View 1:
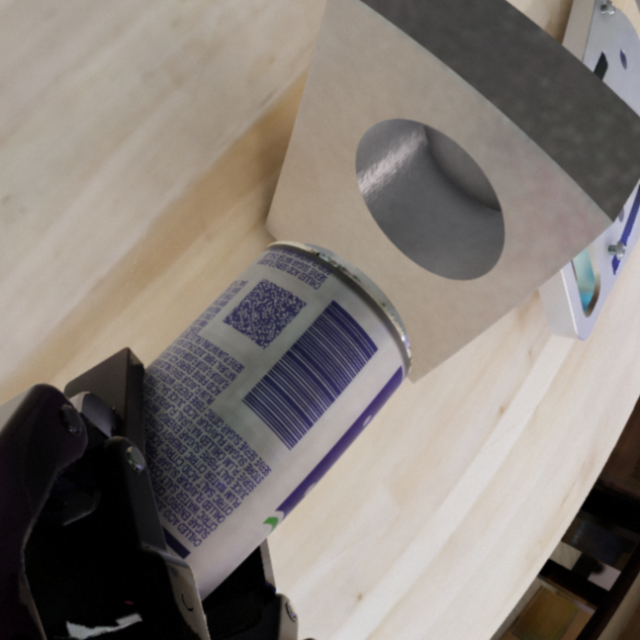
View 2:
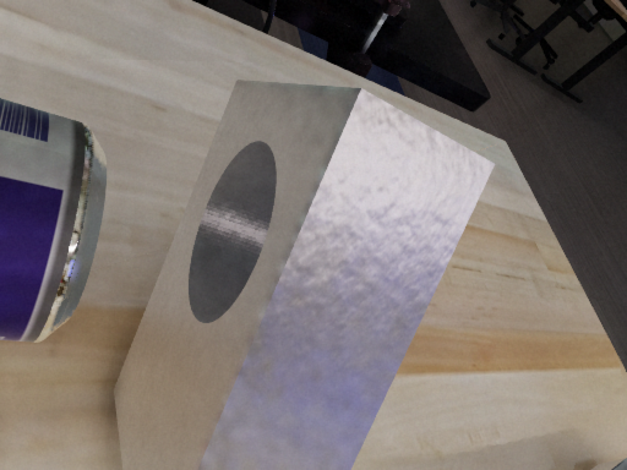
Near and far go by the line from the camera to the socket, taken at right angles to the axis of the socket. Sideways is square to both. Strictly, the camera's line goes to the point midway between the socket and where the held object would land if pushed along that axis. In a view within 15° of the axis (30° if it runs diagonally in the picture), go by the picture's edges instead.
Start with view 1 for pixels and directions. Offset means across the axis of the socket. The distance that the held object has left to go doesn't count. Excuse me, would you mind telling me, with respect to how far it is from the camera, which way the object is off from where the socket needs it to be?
Too far from the camera

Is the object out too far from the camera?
Yes

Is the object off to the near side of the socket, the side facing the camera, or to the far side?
far

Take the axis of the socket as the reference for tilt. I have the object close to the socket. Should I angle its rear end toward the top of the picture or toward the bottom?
Top

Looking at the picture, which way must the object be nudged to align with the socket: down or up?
Up

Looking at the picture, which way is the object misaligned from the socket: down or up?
Down

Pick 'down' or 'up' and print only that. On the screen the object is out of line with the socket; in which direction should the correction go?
up

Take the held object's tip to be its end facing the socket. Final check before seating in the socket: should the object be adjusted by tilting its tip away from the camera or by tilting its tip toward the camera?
It should be adjusted by tilting its tip 4° away from the camera.
